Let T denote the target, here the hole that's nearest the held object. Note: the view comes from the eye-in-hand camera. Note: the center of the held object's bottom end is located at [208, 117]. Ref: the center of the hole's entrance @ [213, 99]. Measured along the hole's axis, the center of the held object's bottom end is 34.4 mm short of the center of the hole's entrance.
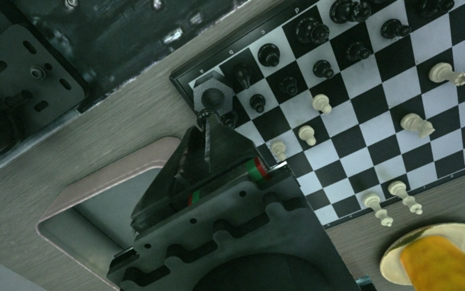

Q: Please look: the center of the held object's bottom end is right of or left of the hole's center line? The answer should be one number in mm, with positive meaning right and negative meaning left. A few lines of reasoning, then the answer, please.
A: Leading end at [208, 117], hole at [213, 99]
Gap along the axis ≈ 34.4 mm
Pushed straight in, it lands at [210, 101]
Its miss has a component of 2.2 px left
Scale that way ≈ 1.15 px/mm
Offset = 2.2 / 1.15 = 1.9 mm
=> -1.9
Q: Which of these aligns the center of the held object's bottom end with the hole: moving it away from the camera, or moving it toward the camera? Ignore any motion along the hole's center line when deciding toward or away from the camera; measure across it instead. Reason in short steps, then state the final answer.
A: Leading end at [208, 117], hole at [213, 99]
Gap along the axis ≈ 34.4 mm
Pushed straight in, it lands at [210, 101]
Its miss has a component of 2.0 px away from the camera
Scale that way ≈ 1.09 px/mm
Offset = 2.0 / 1.09 = 1.8 mm
=> Toward
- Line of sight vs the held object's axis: 33°
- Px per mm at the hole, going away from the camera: 1.1
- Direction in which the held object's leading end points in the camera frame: [-0.08, -0.63, 0.77]
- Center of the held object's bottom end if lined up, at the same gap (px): [211, 115]
